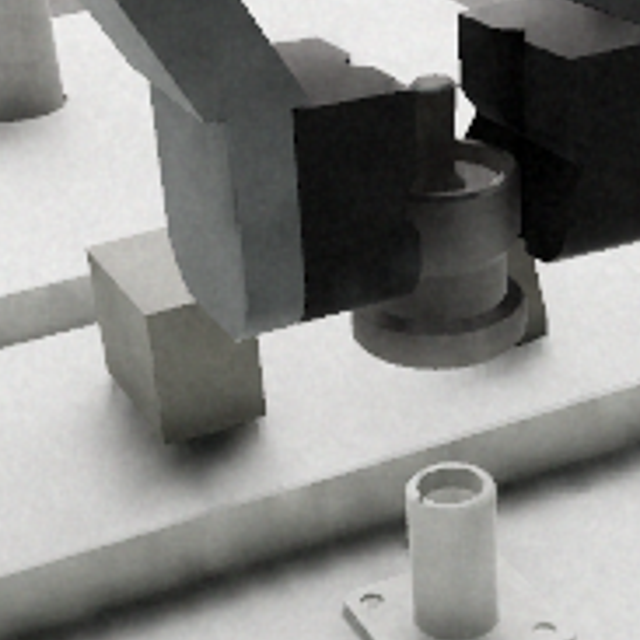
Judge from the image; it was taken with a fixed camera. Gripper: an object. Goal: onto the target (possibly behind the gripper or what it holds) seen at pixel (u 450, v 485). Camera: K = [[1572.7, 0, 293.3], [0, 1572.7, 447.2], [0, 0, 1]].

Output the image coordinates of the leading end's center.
[438, 330]
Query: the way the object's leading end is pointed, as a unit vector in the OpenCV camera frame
[0.07, 0.85, 0.52]
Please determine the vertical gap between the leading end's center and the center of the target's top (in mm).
17.8 mm
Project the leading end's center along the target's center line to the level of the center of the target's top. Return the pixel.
[446, 504]
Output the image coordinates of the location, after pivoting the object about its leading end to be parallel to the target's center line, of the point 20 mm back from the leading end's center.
[427, 104]
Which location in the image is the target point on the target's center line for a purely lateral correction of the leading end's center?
[442, 313]
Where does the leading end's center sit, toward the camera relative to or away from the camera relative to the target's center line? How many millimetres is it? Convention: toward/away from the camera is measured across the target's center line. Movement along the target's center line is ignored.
toward, 3.3 mm
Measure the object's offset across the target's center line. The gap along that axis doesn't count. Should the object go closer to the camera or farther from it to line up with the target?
Farther
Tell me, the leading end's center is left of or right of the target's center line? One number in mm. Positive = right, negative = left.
-0.4
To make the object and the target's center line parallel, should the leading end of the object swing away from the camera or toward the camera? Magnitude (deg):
0 degrees
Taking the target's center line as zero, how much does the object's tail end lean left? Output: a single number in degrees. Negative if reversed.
-1
